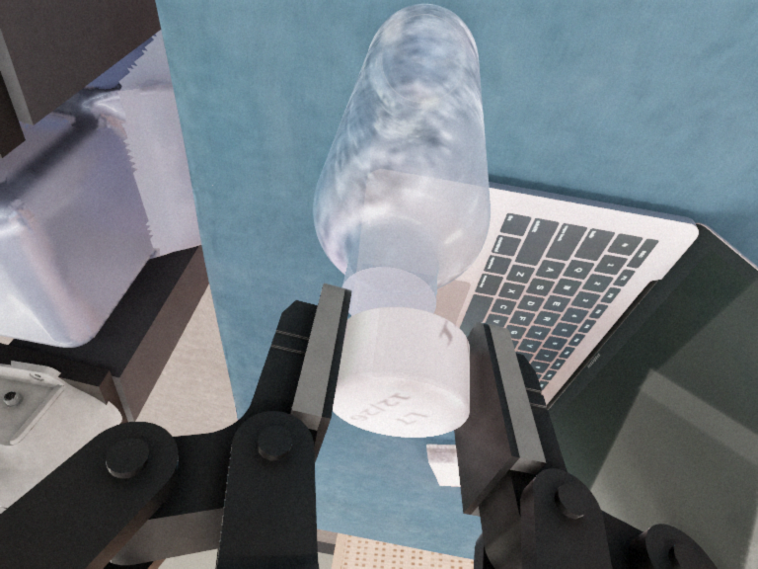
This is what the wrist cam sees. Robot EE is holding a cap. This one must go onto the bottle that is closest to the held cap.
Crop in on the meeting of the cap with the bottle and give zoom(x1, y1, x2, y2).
zoom(350, 220, 560, 430)
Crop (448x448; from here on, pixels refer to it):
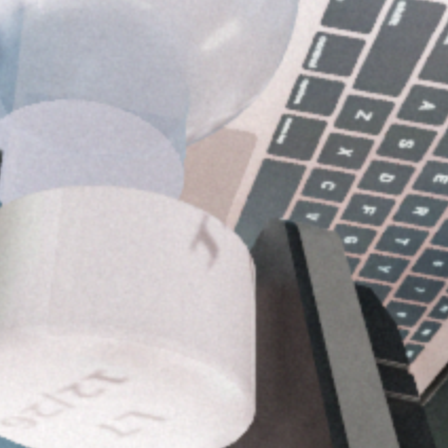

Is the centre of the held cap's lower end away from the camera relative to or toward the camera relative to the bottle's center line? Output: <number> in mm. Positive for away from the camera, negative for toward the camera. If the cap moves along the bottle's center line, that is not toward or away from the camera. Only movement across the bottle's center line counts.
-1.9

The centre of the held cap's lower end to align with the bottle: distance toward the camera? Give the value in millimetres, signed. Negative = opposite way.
-1.9

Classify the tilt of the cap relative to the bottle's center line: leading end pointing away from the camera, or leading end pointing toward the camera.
Toward

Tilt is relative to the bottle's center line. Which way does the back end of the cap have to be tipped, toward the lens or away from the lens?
Toward the lens
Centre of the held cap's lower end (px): (111, 267)
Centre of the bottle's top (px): (80, 172)
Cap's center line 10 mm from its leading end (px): (103, 346)
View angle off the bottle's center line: 50°
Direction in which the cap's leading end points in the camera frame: [0.12, -0.78, 0.62]
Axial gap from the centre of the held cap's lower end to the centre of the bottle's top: 15.0 mm
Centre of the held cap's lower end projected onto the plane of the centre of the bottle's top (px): (123, 168)
